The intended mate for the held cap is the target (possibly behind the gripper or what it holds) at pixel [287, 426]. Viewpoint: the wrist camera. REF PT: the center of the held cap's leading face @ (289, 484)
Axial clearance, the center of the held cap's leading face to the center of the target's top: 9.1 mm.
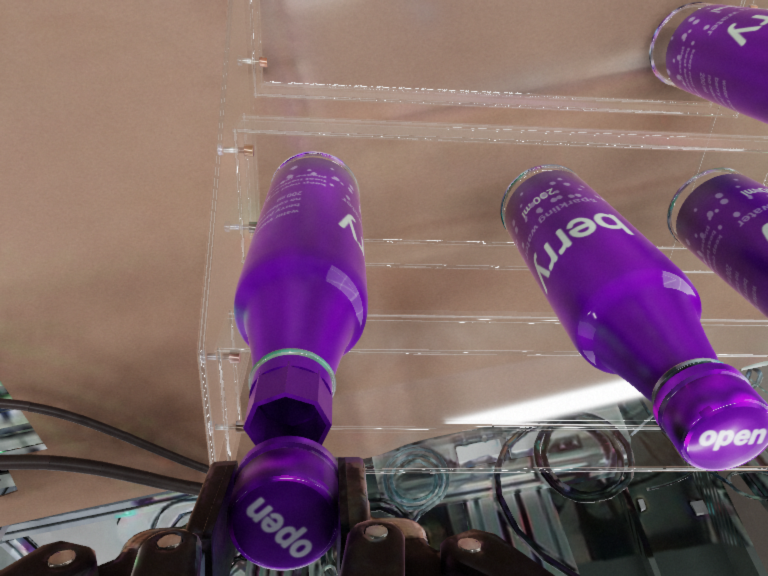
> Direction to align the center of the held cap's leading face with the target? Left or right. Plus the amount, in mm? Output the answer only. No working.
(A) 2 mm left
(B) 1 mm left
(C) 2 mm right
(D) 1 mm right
A
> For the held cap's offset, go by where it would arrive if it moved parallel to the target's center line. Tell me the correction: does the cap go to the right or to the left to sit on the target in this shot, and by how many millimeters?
To the left, 2 millimeters
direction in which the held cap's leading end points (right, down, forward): [-0.08, -0.25, 0.96]
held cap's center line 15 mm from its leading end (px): (284, 519)
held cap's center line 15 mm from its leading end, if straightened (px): (284, 531)
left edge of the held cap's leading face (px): (234, 480)
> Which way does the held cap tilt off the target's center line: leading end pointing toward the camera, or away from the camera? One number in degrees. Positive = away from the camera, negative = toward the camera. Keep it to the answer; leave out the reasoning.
14.7
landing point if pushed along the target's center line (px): (291, 459)
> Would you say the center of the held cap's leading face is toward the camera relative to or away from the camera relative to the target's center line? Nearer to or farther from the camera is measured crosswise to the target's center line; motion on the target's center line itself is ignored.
away
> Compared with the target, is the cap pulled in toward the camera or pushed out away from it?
Pushed out
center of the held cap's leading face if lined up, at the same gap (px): (285, 451)
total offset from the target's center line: 12 mm
